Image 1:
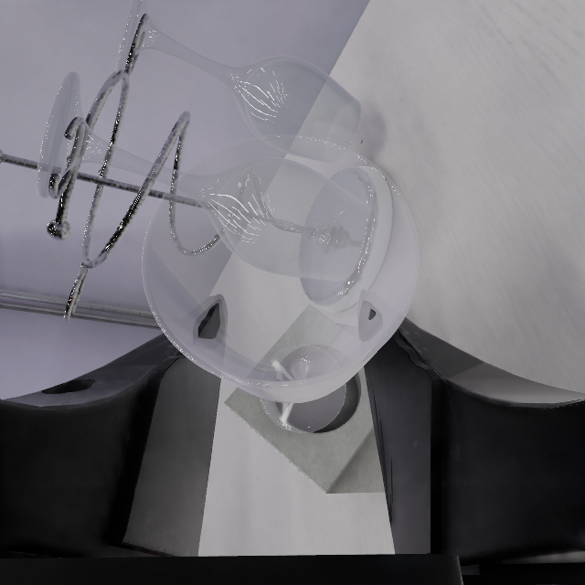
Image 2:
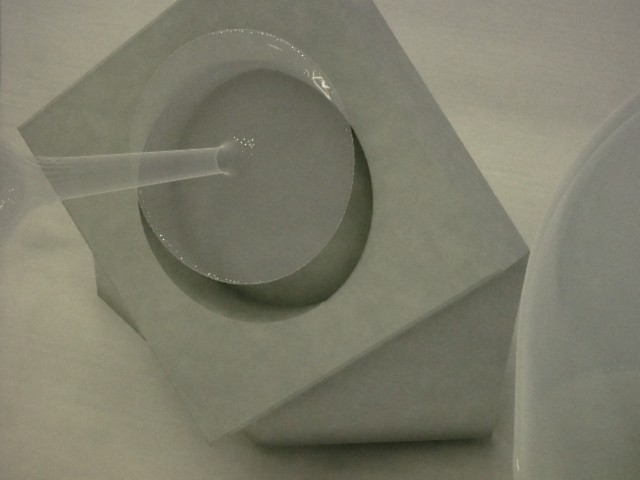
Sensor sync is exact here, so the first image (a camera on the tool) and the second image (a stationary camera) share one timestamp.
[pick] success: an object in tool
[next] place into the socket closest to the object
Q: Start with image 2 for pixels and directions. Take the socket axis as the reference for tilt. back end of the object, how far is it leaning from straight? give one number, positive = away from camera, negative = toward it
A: +4°
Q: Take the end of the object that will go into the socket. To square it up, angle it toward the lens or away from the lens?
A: Away from the lens
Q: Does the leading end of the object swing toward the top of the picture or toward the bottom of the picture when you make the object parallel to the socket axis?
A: up
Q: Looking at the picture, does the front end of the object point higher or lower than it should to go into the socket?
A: lower
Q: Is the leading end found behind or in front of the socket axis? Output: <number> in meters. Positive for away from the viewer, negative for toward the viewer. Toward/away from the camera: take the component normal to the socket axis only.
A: -0.0031
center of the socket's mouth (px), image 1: (316, 386)
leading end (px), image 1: (302, 387)
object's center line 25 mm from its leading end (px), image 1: (301, 381)
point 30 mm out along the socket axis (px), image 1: (316, 375)
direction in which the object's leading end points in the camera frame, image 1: [0.04, 0.35, 0.94]
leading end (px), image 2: (239, 158)
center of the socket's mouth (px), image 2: (250, 196)
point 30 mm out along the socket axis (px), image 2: (192, 212)
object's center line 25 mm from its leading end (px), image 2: (179, 164)
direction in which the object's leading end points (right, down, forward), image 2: [0.43, -0.12, 0.90]
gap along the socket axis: 0.0081 m
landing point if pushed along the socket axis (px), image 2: (253, 155)
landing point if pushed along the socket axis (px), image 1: (302, 389)
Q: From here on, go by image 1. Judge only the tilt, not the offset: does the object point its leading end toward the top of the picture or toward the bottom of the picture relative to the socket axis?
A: up
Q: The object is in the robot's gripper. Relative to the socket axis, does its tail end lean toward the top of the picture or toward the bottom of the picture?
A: down
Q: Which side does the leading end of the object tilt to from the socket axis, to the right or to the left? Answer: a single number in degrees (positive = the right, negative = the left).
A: 0
